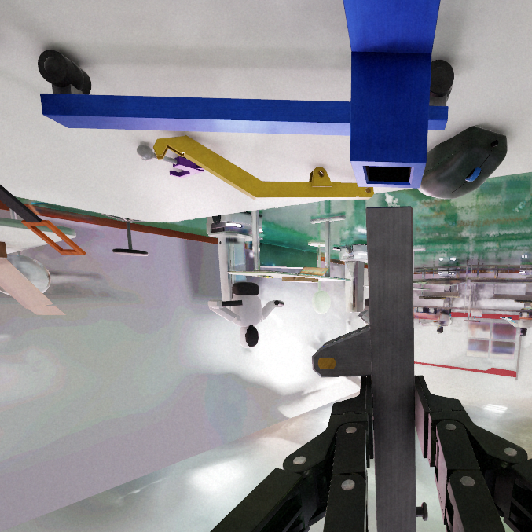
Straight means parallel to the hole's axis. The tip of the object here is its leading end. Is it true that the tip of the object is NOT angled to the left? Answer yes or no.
no

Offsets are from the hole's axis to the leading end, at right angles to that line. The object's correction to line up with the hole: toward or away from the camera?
Away

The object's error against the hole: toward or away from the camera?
Toward

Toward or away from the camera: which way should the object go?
Away from the camera
